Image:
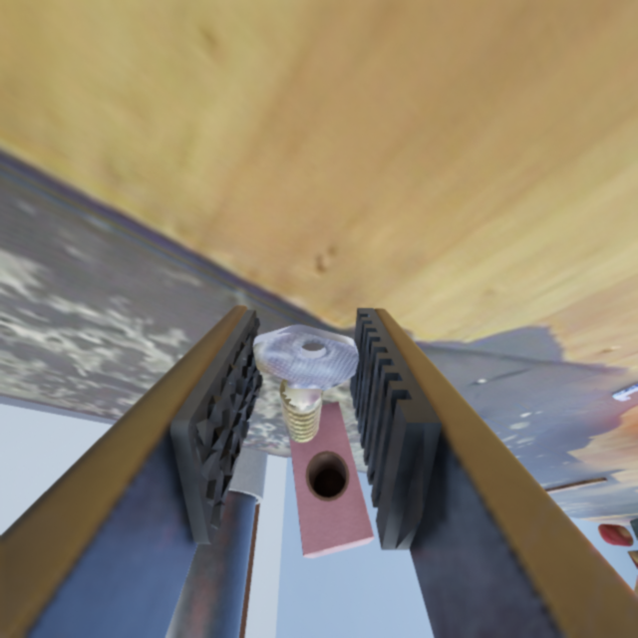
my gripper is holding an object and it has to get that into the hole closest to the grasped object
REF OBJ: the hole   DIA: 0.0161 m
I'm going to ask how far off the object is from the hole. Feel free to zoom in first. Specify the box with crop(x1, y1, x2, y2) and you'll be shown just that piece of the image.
crop(190, 340, 400, 550)
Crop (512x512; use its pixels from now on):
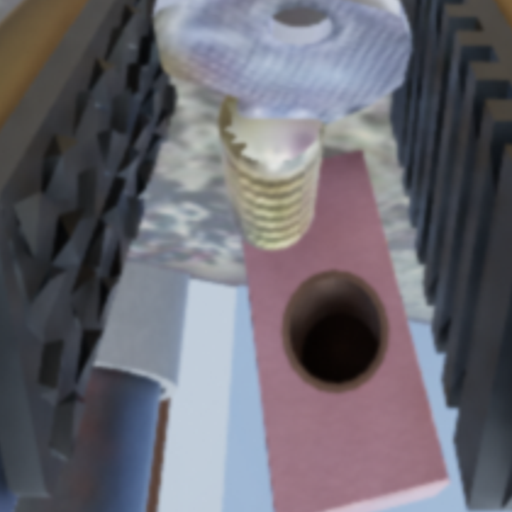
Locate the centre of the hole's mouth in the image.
(335, 328)
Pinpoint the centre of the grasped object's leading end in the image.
(271, 208)
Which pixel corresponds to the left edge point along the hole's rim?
(288, 329)
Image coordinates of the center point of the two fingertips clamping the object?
(291, 24)
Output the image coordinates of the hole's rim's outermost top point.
(334, 277)
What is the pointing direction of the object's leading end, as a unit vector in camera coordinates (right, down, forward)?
[-0.05, 0.66, 0.75]
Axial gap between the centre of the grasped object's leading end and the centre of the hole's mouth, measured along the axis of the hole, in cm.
Unclear from nearly end-on: roughly 2.40 to 3.90 cm. A look from the side would help.
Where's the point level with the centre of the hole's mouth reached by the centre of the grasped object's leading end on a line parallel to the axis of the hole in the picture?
(293, 277)
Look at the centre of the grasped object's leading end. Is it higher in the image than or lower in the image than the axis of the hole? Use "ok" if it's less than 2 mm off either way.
higher
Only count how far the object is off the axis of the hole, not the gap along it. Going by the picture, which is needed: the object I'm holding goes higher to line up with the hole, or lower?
lower
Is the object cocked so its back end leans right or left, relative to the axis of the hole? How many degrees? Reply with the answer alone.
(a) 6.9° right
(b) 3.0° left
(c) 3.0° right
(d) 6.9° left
a
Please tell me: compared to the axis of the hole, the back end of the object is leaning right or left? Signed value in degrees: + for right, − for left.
+6.9
